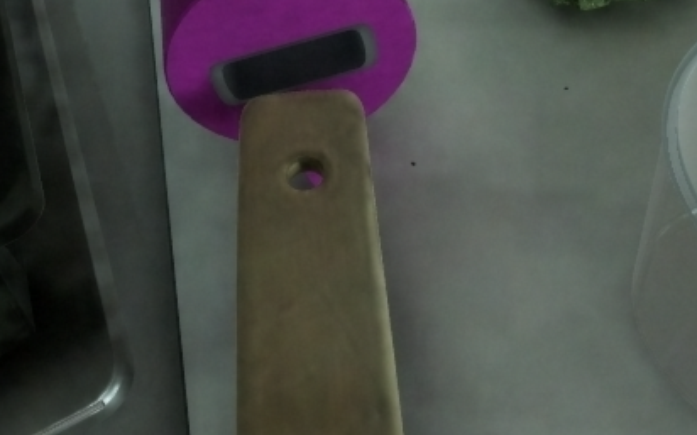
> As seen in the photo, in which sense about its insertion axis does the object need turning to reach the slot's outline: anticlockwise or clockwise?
anticlockwise
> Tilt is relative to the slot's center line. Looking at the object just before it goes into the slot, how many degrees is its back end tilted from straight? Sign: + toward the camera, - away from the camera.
-6°
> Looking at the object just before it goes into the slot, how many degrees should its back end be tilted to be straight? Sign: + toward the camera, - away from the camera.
+6°
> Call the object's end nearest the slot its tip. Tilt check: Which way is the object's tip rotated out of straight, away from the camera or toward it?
The tip is rotated 6° toward the camera.
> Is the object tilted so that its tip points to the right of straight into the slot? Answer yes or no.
yes
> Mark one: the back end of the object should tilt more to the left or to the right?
right
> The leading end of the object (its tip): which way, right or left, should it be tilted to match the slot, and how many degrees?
Left, 8°
